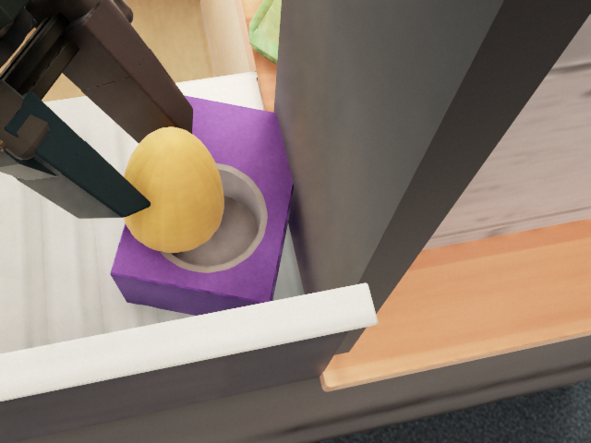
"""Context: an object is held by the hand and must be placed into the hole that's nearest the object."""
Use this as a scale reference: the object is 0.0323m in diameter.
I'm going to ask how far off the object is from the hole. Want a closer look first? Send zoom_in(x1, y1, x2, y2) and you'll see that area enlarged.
zoom_in(20, 90, 330, 400)
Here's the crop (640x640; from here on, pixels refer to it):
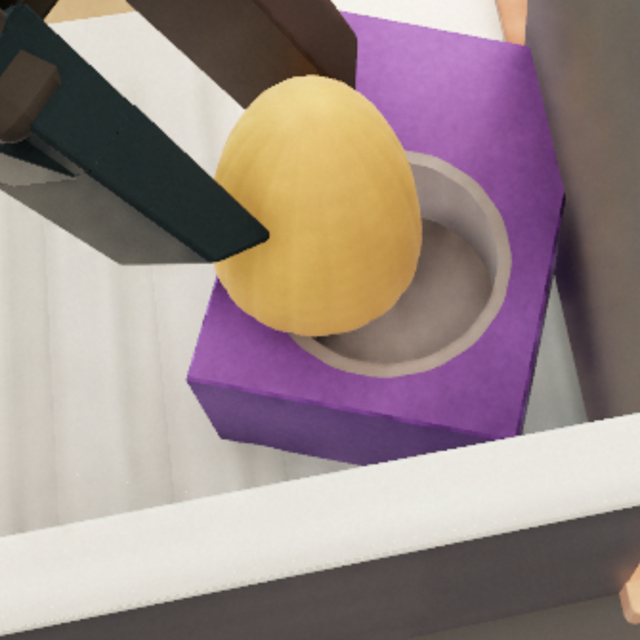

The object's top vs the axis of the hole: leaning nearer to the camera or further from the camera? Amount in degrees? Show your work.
If it were straight, the object would be seen about 24° from end-on
It's seen about 24° from end-on
Its top leans 24 - 24 = 0°
Answer: 0°

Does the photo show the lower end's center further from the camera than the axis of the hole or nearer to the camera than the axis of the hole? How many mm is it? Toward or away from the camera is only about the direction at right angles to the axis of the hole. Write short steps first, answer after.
Lower end at (317, 240), hole at (387, 259)
Gap along the axis ≈ 4.8 mm
Pushed straight in, it lands at (319, 252)
Its miss has a component of 19.1 px further from the camera
Scale that way ≈ 5.74 px/mm
Offset = 19.1 / 5.74 = 3.3 mm
Answer: 3.3 mm further

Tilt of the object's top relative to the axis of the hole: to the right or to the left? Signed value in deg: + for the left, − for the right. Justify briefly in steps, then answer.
Lower end at (317, 240)
30 mm back along its center line: (312, 151)
If it were straight, that would be at (296, 155)
The difference has a component of 17.0 px to the right
At about 7.33 px/mm, that's 17.0 / 7.33 = 2.3 mm
Its top leans asin(2.3 / 30) = 4° that way, so its lower end points to the left
Answer: -4
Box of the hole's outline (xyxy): [276, 160, 497, 364]
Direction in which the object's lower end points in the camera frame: [-0.14, 0.39, 0.91]
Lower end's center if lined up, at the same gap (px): (386, 248)
